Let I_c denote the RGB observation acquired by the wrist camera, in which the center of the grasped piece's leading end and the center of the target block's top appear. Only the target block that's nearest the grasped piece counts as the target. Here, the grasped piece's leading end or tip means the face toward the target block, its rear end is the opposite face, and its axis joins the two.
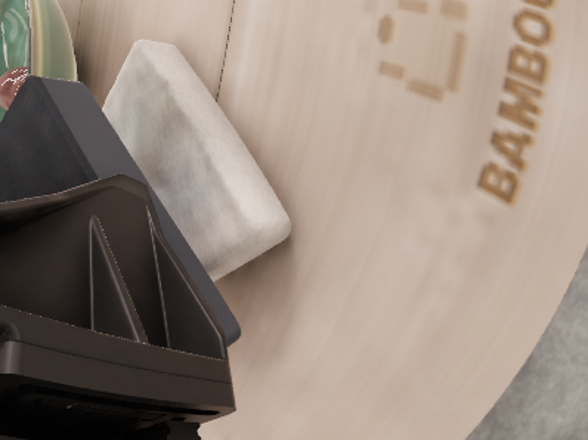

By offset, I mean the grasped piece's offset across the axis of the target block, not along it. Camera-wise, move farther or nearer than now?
Nearer

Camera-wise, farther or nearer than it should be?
Farther

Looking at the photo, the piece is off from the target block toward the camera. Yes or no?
No

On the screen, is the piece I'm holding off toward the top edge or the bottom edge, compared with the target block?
bottom

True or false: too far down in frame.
True

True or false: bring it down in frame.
False

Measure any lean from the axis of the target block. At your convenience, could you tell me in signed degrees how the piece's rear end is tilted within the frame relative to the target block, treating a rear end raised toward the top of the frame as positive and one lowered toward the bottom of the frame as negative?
-2°

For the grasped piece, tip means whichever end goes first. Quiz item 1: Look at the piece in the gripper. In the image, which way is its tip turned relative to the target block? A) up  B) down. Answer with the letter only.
A

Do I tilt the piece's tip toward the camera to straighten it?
Yes.

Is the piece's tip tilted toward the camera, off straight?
No.

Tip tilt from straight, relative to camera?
16° away from the camera.
